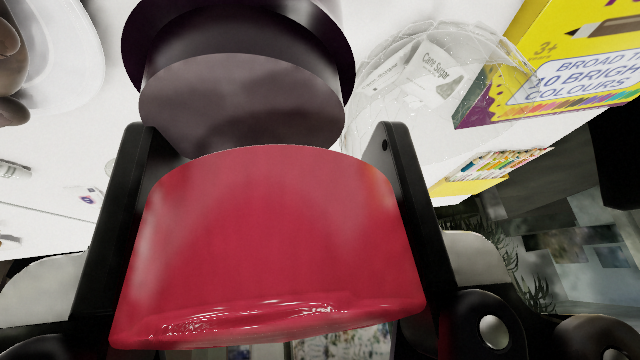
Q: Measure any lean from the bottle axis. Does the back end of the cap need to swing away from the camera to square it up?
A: Yes

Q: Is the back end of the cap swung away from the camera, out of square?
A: No

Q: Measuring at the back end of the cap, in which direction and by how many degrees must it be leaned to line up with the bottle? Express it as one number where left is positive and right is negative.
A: -2°

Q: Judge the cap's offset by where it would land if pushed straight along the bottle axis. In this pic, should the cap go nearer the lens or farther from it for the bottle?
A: Nearer

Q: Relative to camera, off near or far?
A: Far

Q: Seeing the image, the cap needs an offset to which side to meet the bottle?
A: The left
